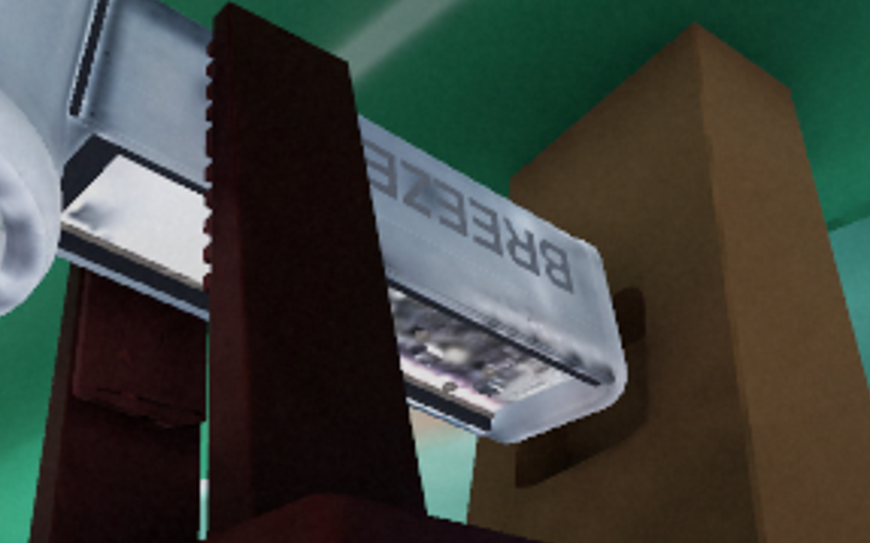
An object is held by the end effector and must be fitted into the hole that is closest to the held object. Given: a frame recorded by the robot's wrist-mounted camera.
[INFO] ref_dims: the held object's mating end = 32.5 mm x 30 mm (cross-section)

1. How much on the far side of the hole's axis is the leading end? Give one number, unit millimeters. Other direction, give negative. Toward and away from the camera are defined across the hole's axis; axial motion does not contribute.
+1
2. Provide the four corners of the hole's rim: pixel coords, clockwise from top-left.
[525, 351], [643, 275], [649, 428], [512, 496]
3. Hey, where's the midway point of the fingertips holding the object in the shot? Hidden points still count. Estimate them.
[208, 117]
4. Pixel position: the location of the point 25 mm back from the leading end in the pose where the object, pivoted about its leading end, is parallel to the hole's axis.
[435, 270]
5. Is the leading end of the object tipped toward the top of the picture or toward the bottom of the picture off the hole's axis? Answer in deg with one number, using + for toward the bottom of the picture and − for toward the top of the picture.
-5
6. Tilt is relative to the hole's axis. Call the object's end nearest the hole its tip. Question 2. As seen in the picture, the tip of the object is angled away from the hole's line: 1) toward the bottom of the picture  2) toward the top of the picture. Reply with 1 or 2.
2
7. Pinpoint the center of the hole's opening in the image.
[578, 385]
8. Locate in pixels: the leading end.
[546, 343]
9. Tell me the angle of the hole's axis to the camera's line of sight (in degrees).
60
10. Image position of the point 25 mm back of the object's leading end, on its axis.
[446, 293]
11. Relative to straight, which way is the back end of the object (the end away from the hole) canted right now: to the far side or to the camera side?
Camera side
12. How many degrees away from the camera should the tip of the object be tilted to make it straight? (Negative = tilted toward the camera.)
-18°
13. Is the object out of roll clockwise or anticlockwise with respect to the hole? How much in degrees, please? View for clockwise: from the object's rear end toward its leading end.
1 deg clockwise
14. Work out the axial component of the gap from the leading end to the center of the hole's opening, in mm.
9
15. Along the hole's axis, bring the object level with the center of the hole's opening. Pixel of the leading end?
[586, 369]
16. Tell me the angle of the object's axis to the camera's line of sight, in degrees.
45
